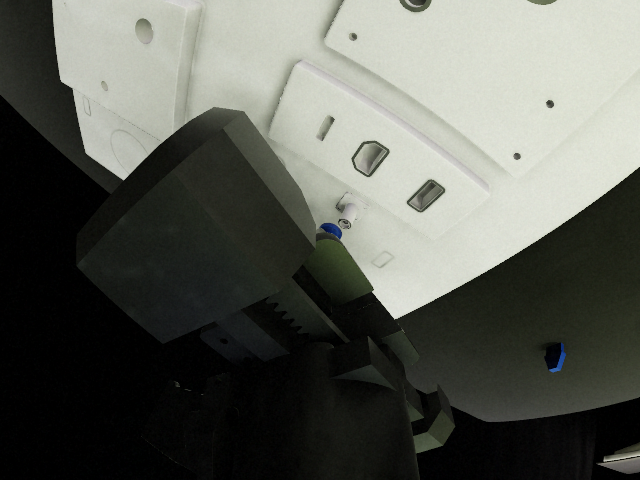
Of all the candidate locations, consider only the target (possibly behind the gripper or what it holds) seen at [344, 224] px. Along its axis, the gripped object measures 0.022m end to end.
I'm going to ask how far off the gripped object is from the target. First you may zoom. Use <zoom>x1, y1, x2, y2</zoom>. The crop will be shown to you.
<zoom>280, 180, 380, 280</zoom>
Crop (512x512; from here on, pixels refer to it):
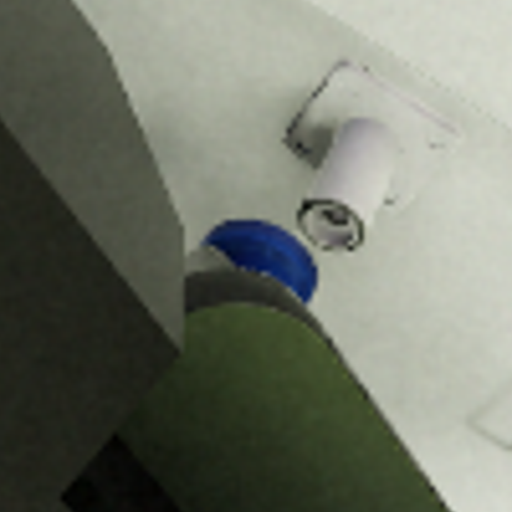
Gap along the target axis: 5.7 mm
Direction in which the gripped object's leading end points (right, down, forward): [0.32, -0.68, 0.66]
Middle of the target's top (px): [330, 227]
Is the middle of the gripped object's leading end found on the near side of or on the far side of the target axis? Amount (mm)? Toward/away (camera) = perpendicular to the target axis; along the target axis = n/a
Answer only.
Far side, 4.4 mm
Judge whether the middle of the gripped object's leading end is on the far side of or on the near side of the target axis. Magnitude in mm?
Far side, 4.4 mm
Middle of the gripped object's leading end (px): [260, 262]
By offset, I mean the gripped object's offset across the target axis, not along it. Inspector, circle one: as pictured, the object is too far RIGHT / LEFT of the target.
Left
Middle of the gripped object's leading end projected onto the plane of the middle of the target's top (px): [276, 229]
